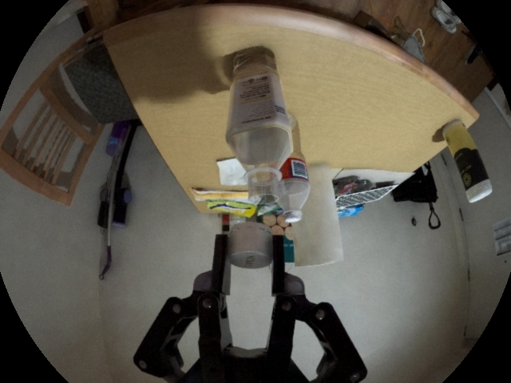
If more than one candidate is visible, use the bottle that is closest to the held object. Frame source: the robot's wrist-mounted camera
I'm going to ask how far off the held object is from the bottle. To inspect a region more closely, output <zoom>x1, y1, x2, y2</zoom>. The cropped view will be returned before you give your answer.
<zoom>190, 170, 310, 290</zoom>
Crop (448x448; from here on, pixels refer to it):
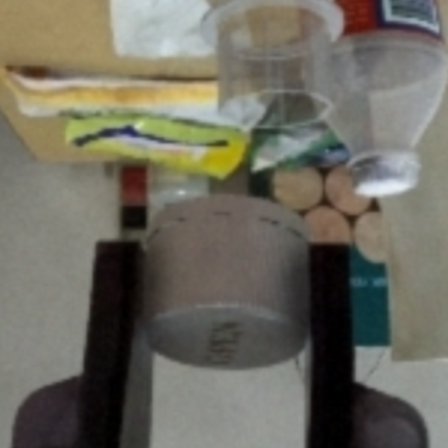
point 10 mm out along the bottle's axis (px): (278, 155)
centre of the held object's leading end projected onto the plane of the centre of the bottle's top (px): (226, 92)
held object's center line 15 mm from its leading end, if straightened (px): (231, 318)
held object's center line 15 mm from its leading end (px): (225, 312)
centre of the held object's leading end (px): (229, 239)
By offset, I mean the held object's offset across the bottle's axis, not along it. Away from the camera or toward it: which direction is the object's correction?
Away from the camera.
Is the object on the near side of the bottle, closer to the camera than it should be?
Yes
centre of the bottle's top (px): (276, 110)
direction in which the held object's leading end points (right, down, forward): [0.04, -0.73, 0.68]
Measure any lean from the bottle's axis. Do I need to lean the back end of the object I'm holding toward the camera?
No.
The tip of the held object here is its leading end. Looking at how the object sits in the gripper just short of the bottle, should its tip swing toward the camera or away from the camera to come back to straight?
Its tip should swing 20° toward the camera.
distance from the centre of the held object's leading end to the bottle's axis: 16 mm
